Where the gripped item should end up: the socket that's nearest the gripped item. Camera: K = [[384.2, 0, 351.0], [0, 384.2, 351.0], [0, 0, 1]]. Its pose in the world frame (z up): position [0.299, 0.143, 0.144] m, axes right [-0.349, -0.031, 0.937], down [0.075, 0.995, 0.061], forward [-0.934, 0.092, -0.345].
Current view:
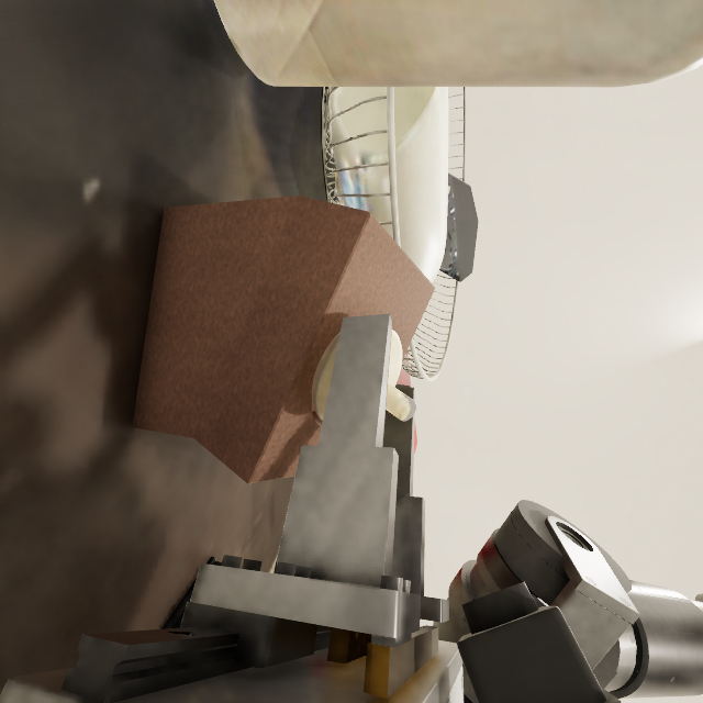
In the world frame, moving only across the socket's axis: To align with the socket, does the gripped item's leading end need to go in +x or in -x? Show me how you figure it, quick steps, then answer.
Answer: Move down in the image ≈ 4.4 mm, along [0.29, 0.89, -0.36]
Move away from the camera ≈ 18.8 mm, along [-0.93, 0.35, 0.11]
x: 4.4 × 0.29 + 18.8 × -0.93 = -16.2 mm
Final answer: -x

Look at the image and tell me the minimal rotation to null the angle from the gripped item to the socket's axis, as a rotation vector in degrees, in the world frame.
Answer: [-1, 0, 0]

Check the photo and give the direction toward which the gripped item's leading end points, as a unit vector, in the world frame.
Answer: [-0.23, -0.28, -0.93]

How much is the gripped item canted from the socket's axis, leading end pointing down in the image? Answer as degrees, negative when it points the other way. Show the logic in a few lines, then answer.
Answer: Leading end at (347, 370)
20 mm back along its center line: (391, 392)
If it were straight, that would be at (391, 393)
The difference has a component of 0.9 px up in the image
At about 2.86 px/mm, that's 0.9 / 2.86 = 0.3 mm
Its tail end leans asin(0.3 / 20) = 1° that way, so its leading end points down in the image
Final answer: 1

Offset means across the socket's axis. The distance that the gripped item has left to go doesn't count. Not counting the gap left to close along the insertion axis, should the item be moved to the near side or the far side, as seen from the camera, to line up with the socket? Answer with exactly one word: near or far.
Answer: far

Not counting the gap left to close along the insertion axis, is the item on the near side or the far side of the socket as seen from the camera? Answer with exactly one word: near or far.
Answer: near

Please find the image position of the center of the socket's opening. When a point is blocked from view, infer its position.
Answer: (345, 382)

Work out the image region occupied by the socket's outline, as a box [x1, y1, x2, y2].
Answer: [311, 336, 374, 426]

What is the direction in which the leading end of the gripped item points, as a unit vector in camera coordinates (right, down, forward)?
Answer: [-0.78, -0.35, 0.51]

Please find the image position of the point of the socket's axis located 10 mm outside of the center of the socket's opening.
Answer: (364, 392)

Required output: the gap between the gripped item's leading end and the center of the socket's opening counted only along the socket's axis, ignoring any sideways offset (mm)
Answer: 8.9 mm

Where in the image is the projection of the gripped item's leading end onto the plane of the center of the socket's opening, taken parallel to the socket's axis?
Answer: (329, 361)
